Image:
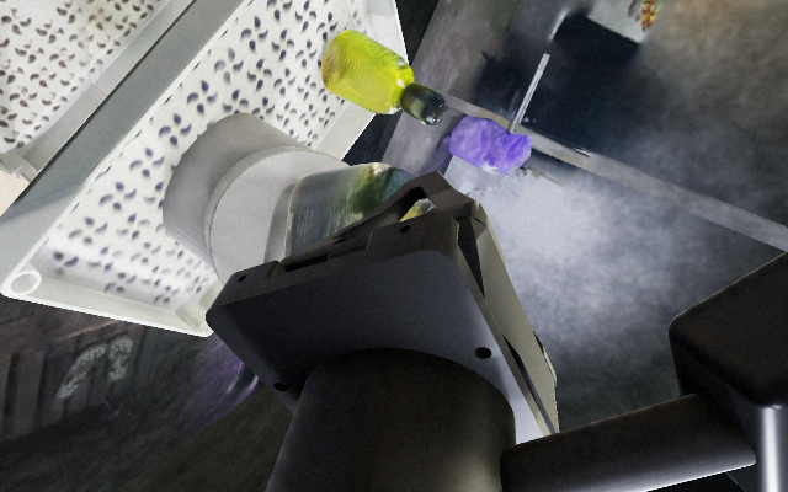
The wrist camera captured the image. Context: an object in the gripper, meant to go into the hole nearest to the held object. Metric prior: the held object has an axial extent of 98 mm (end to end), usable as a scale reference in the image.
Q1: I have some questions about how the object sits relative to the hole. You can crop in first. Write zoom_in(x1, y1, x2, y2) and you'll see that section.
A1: zoom_in(170, 90, 380, 300)
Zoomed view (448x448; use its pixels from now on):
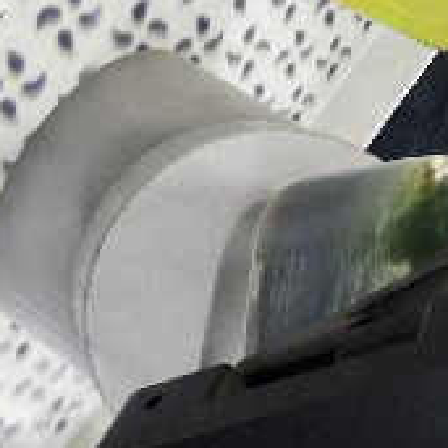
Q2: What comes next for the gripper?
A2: Swing the object's tail end 18° left and 10° toward the bottom of the picture, pivoting on its leading end. Shift the object 2.6 mm left and 6.8 mm toward the bottom of the picture. Then guide it straight in.
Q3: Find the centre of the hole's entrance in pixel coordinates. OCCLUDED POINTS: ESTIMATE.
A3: (282, 317)
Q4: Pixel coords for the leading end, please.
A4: (306, 305)
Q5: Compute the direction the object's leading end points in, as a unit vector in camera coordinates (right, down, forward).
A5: [-0.68, -0.02, 0.73]
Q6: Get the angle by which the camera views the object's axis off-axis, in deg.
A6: 33°
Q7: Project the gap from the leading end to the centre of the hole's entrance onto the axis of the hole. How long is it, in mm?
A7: 16.1 mm
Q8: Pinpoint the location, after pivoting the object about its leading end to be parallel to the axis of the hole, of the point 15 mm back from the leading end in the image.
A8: (323, 318)
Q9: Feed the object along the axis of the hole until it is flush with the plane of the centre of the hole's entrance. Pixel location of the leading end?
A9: (290, 292)
